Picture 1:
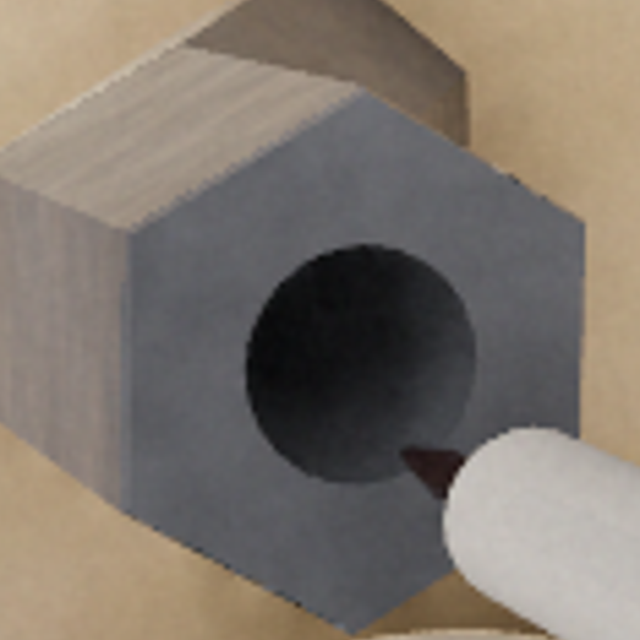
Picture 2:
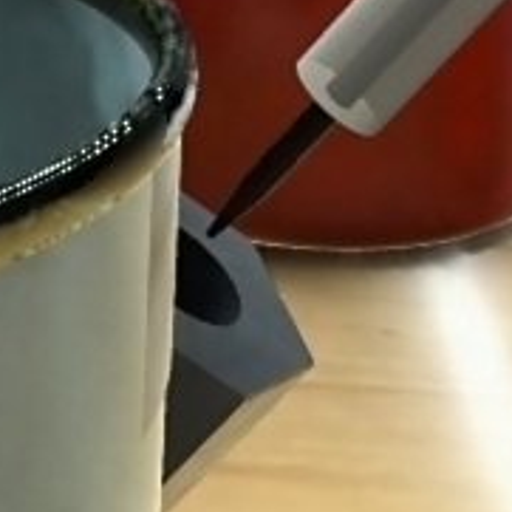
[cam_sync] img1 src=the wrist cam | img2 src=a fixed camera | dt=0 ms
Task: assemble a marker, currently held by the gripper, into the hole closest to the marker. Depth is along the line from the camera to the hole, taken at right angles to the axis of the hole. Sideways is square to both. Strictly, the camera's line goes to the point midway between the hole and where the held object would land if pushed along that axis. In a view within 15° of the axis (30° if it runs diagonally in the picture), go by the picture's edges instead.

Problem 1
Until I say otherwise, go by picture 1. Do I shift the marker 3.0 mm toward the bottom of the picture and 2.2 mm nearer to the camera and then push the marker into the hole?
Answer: No. That move goes the wrong way. Move the marker 3.0 mm toward the top of the picture and 2.2 mm nearer to the camera. Then guide it straight in.
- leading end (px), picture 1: x=408, y=454
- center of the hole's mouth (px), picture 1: x=362, y=365
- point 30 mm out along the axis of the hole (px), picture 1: x=592, y=471
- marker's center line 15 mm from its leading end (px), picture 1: x=520, y=511
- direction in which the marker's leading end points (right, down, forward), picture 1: [-0.37, -0.12, 0.92]
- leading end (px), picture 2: x=209, y=235
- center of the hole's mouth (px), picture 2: x=182, y=268
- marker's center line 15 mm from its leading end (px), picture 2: x=329, y=106
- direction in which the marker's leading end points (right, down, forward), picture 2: [-0.64, 0.66, 0.39]
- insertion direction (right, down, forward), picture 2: [-0.63, 0.67, 0.39]
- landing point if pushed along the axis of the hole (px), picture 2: x=166, y=281
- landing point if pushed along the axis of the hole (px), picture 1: x=371, y=435
